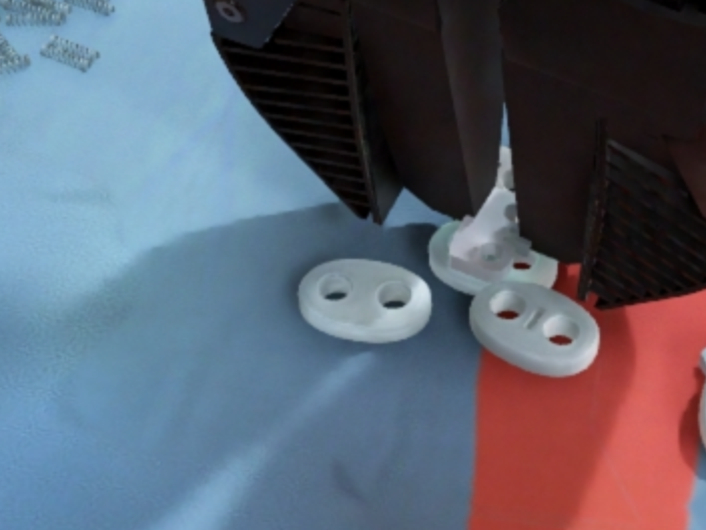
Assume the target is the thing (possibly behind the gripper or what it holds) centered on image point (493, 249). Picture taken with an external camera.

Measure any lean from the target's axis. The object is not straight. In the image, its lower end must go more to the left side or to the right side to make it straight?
right

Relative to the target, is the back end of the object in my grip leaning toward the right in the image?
Yes

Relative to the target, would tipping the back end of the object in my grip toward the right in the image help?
No
